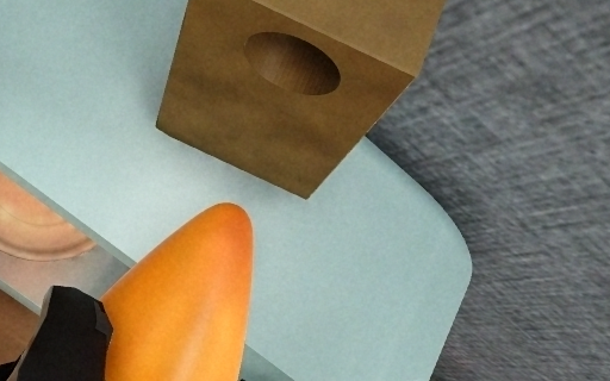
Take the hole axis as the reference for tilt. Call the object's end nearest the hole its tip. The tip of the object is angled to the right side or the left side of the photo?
It is angled to the right side.

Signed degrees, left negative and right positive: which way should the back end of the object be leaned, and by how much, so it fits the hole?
+4°

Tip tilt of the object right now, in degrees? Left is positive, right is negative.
-4°

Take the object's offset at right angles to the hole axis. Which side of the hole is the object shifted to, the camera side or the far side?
The camera side, 3.0 mm.

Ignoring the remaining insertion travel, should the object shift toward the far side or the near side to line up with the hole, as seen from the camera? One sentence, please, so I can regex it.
It should shift toward the far side.

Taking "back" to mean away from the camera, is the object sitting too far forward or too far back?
too far forward

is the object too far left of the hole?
no
